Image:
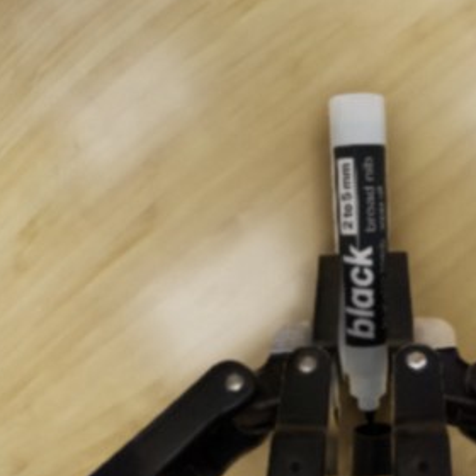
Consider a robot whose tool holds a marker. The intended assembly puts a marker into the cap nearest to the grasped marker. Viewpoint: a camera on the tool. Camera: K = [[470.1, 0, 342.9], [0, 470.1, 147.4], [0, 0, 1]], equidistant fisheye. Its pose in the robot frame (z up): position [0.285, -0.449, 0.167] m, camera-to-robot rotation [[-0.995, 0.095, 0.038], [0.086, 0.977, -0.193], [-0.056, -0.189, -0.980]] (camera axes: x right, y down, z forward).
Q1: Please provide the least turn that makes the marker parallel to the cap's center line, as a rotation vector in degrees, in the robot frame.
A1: [5, 0, 0]
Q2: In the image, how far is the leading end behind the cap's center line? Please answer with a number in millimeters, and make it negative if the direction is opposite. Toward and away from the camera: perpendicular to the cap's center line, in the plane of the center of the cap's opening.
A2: 1.6
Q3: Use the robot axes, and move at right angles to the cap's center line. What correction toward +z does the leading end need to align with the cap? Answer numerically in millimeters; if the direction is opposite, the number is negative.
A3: 1.6
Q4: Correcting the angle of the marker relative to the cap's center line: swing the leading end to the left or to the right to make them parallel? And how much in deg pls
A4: 0°
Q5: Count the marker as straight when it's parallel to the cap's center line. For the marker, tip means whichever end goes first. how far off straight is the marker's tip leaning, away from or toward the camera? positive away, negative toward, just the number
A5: +5°
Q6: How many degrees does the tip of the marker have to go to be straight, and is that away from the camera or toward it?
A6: 5°, toward the camera
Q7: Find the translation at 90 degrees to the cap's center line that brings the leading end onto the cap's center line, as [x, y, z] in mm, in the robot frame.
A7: [-1.5, 0.1, 1.6]
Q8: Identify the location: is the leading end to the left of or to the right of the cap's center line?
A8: left
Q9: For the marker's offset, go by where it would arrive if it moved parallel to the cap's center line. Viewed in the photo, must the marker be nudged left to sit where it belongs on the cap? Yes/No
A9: No
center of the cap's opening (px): x=374, y=429
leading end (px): x=369, y=424
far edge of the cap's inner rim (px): x=373, y=422
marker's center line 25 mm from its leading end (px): x=367, y=360
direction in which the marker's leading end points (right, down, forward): [0.04, 0.99, -0.11]
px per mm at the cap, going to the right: 2.9
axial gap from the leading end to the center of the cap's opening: 1.5 mm
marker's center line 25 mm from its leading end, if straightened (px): x=368, y=358
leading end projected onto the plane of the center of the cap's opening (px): x=369, y=428
